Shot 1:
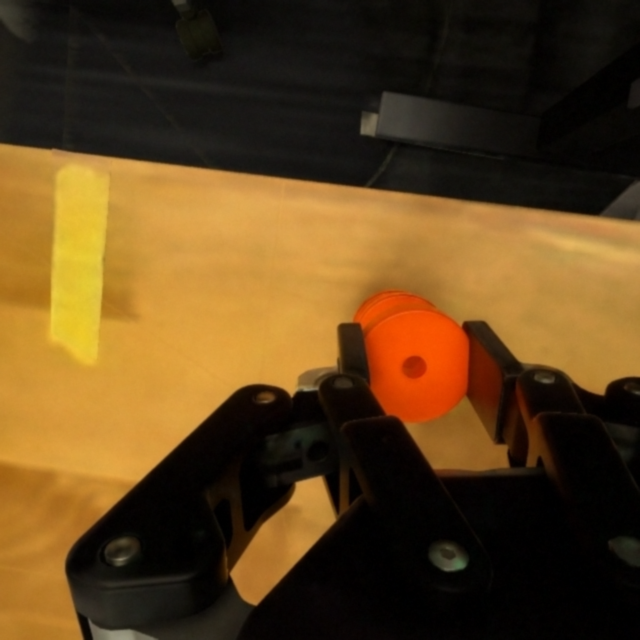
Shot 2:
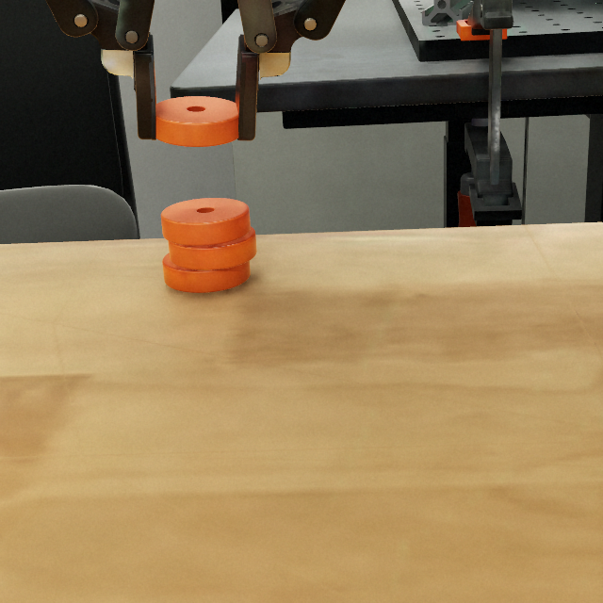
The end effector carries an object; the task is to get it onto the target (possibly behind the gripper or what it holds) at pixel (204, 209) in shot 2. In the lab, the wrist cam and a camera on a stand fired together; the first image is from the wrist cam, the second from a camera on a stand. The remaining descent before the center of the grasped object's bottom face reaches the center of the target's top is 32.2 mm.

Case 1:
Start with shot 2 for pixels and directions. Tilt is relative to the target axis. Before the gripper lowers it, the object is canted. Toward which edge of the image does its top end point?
Right

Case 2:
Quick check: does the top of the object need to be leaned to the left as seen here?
Yes.

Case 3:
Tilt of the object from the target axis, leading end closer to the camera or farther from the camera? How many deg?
6° farther

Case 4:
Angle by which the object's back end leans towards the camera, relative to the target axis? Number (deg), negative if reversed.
6
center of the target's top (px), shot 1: [402, 342]
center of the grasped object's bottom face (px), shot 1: [410, 357]
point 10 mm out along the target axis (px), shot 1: [404, 346]
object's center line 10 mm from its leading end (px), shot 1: [415, 367]
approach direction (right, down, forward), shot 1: [0.06, -0.13, 0.99]
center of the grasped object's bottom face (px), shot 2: [197, 133]
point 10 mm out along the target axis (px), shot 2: [202, 186]
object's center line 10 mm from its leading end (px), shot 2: [196, 109]
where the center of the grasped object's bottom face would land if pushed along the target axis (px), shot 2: [204, 209]
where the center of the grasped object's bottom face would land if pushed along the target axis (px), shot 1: [401, 341]

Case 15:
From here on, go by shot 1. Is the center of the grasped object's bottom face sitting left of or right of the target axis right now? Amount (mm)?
0 mm
